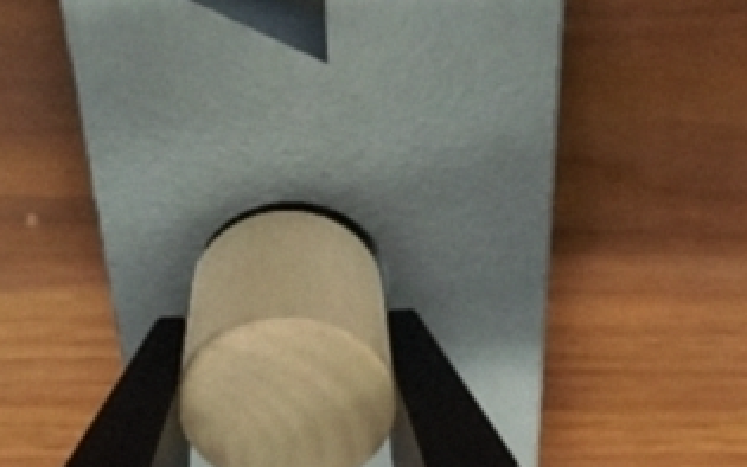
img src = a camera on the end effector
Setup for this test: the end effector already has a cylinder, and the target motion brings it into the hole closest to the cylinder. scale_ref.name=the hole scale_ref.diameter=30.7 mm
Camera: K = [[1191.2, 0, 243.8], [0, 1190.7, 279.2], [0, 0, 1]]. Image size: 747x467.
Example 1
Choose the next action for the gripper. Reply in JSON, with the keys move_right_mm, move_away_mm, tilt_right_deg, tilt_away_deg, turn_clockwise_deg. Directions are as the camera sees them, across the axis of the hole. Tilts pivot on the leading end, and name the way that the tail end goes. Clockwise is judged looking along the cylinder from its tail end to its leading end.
{"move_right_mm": 0.6, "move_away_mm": 2.5, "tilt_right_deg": -1, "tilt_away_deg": 1, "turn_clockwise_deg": 0}
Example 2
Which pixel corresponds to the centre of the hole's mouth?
(290, 287)
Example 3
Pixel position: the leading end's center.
(286, 291)
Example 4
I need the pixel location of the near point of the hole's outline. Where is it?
(292, 201)
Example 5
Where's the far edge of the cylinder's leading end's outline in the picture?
(285, 367)
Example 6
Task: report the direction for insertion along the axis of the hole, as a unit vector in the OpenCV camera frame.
[0.04, -0.54, 0.84]
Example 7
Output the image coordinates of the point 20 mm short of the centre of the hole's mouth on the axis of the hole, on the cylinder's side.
(289, 362)
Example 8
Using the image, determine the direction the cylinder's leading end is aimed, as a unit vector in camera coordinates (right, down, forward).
[0.03, -0.53, 0.85]
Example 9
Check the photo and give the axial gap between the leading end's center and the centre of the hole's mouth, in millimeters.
5.1
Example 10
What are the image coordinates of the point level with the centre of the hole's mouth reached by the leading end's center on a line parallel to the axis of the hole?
(287, 273)
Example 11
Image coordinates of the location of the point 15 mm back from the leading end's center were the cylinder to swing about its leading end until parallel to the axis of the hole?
(285, 348)
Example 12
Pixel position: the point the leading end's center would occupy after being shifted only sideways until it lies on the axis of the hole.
(290, 305)
